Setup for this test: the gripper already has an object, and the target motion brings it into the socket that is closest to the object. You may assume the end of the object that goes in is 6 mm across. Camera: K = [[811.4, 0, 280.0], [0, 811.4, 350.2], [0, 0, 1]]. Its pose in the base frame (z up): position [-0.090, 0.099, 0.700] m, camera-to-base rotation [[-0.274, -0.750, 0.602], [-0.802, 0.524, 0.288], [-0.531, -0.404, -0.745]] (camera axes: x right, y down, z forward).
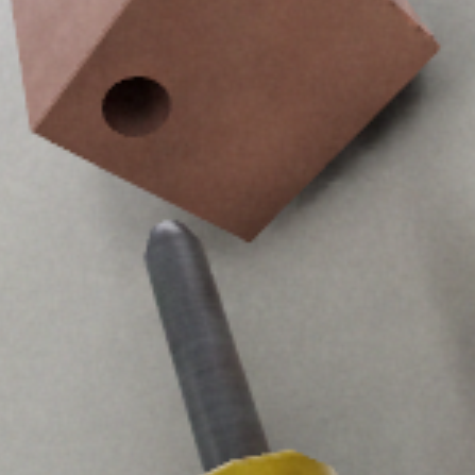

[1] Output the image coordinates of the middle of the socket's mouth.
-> (136, 107)
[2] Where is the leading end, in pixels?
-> (167, 231)
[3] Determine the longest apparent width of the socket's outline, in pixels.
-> 69
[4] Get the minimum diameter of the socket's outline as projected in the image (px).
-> 60
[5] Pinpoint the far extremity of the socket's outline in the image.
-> (144, 135)
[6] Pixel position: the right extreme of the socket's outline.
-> (170, 99)
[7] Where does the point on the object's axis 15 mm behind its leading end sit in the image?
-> (205, 356)
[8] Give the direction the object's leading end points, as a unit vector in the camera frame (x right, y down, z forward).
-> [-0.30, -0.83, 0.47]
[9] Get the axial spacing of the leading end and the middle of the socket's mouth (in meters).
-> 0.021
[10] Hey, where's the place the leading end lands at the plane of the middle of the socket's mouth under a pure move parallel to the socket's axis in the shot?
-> (132, 109)
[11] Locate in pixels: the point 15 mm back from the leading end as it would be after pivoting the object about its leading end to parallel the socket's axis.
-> (199, 343)
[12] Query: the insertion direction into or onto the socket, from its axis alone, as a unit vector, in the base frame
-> [1.00, 0.00, 0.00]
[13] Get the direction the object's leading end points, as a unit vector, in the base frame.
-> [0.99, -0.06, 0.14]
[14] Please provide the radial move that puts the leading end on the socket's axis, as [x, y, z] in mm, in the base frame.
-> [0.0, -0.5, -0.2]
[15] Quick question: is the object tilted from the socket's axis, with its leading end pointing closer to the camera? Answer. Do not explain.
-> Yes
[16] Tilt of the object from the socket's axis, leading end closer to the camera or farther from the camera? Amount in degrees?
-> 9.0° closer
